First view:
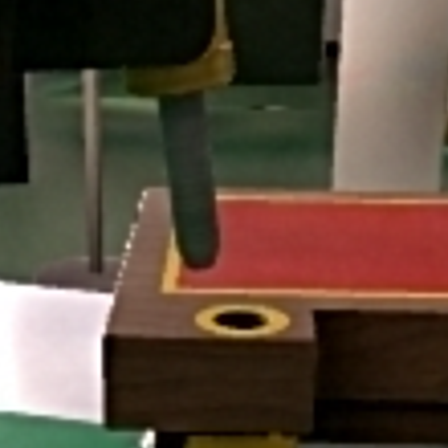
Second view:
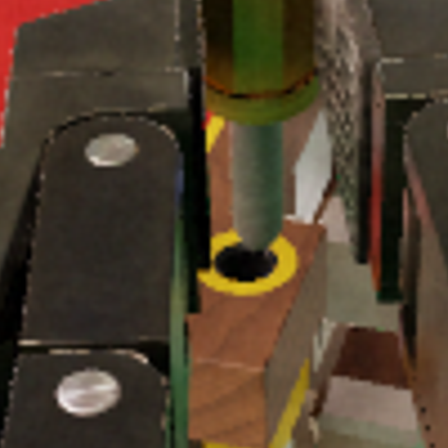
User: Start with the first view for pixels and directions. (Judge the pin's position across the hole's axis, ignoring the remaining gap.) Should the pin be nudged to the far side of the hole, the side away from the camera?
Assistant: Yes
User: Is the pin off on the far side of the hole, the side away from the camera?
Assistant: No
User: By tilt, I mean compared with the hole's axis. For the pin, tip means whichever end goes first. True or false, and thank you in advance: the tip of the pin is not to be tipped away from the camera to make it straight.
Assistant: True
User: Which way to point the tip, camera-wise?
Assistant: Toward the camera.
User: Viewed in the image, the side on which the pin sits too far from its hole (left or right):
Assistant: Left
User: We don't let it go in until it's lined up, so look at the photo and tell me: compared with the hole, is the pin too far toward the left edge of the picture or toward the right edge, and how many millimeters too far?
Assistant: Toward the left edge, 5.8 mm
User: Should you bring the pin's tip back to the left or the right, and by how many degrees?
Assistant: The left, 7°
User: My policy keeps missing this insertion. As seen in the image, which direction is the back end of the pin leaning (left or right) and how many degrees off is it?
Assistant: Left, 7 degrees
